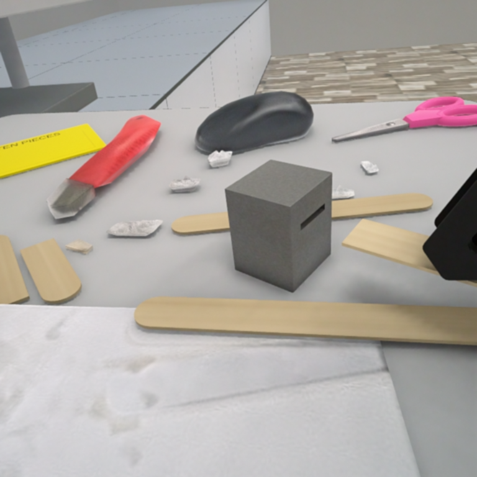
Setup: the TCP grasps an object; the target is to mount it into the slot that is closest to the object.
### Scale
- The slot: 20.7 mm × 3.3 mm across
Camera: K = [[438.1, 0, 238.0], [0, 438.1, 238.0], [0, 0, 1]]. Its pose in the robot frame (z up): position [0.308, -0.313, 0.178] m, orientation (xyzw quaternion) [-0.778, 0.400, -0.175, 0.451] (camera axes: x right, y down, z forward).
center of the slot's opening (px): (313, 216)
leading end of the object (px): (352, 231)
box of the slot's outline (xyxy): [300, 203, 324, 230]
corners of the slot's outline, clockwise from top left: (300, 224), (324, 203), (324, 209), (300, 230)
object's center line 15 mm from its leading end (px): (387, 241)
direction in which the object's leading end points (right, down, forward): [-0.78, -0.27, 0.56]
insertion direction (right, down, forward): [-0.78, -0.27, 0.56]
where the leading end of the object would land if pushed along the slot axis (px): (312, 220)

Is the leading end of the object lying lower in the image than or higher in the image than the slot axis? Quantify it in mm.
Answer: 1.7 mm lower

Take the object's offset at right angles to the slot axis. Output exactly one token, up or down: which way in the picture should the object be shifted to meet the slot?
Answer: up

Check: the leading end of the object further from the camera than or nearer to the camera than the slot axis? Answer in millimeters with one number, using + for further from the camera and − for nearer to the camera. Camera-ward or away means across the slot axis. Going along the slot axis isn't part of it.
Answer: 0.5

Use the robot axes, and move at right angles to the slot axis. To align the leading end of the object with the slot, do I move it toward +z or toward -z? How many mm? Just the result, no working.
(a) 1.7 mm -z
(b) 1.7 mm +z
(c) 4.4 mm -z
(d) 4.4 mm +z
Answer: b

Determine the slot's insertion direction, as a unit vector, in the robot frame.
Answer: [0.00, 1.00, 0.00]

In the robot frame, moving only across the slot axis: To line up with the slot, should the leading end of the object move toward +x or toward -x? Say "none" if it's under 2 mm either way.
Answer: none

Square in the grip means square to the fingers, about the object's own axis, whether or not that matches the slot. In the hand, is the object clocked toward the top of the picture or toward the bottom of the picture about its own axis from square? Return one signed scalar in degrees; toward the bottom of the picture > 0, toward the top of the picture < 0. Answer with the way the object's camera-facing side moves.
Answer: 15.2

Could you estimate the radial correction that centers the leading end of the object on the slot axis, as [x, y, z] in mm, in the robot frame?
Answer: [0.5, 0.0, 1.7]

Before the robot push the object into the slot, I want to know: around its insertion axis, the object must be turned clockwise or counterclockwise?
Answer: Clockwise

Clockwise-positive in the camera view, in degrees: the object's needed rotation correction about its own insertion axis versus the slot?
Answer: 3.8°
